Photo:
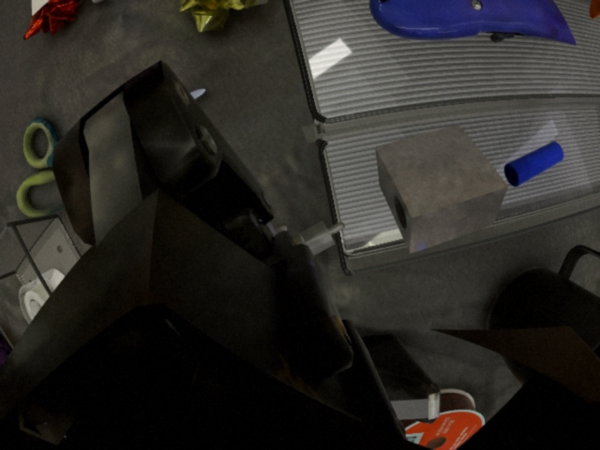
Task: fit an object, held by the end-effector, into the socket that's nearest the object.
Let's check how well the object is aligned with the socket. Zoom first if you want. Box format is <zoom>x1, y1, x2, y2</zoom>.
<zoom>270, 150, 410, 290</zoom>
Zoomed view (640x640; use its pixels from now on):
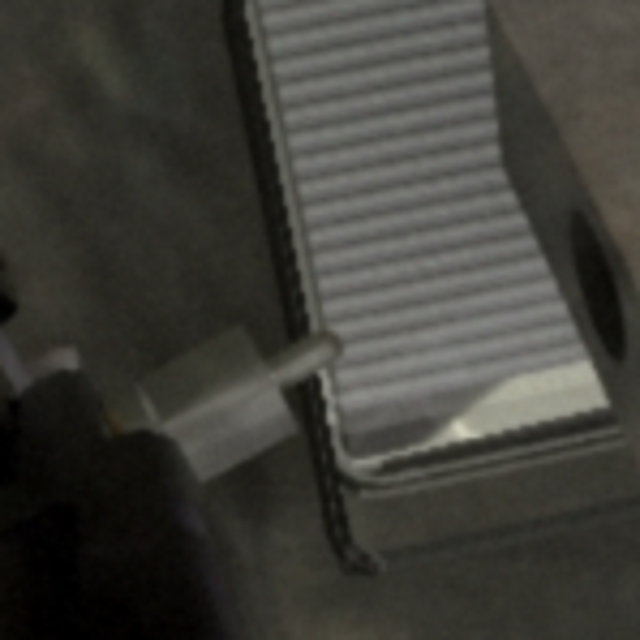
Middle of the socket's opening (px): x=596, y=286
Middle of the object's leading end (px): x=341, y=339
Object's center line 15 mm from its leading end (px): x=211, y=409
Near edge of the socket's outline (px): x=613, y=281
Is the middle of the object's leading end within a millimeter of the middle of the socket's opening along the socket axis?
No
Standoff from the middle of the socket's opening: 28 mm
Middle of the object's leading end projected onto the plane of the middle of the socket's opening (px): x=595, y=261
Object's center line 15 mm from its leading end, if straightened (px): x=200, y=381
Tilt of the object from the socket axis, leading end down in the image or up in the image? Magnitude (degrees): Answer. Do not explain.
Up, 12 degrees
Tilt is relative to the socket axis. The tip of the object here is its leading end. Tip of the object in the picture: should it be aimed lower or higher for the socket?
lower
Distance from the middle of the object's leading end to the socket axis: 4 mm
